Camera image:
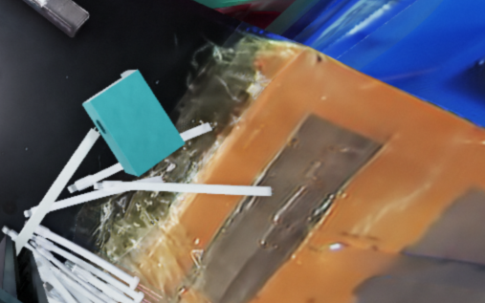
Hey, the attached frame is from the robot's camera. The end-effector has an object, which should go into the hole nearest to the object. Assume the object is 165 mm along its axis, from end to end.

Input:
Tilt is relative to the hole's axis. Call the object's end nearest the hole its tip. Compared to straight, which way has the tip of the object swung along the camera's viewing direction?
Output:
Toward the camera

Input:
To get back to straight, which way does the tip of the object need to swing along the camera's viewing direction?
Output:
Away from the camera

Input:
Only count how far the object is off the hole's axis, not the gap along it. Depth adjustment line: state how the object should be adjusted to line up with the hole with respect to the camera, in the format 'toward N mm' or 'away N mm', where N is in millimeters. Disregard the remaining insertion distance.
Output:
away 4.6 mm

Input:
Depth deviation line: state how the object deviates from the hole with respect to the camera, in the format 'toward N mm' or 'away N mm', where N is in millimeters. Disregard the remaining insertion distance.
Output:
toward 4.6 mm

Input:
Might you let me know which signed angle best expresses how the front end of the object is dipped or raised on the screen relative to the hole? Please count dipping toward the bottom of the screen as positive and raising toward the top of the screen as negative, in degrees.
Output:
-22.5°

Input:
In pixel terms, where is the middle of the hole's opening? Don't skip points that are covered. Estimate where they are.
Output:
[101, 126]

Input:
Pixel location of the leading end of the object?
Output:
[97, 128]

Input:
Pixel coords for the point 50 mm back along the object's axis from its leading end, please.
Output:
[53, 195]

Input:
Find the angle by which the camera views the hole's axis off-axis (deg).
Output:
71.7°

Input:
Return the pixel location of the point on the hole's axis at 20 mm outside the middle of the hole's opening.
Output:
[75, 143]

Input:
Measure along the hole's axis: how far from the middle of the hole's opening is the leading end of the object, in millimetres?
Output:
4.0 mm

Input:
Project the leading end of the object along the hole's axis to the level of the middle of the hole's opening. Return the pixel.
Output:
[102, 125]

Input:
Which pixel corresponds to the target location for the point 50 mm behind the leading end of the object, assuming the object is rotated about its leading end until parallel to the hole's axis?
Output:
[31, 172]
